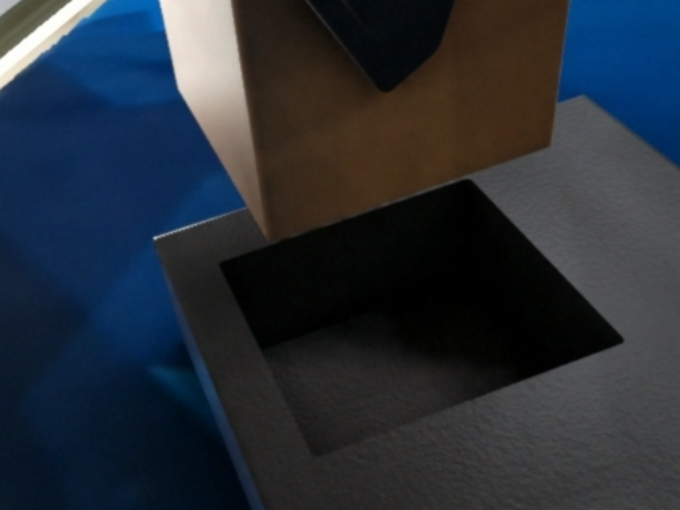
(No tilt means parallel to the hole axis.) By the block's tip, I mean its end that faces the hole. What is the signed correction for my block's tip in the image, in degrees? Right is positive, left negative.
3°
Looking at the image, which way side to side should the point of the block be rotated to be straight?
Right
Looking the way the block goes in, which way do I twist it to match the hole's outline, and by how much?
Clockwise, 2°
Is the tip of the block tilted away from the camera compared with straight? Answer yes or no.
yes
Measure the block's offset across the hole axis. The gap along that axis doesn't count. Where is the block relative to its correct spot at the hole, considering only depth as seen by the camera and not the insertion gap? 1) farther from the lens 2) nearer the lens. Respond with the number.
1
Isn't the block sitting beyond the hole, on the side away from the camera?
Yes
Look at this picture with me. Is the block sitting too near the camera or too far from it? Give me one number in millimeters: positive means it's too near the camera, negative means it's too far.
-29.5 mm
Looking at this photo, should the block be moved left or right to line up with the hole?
It should be moved right.
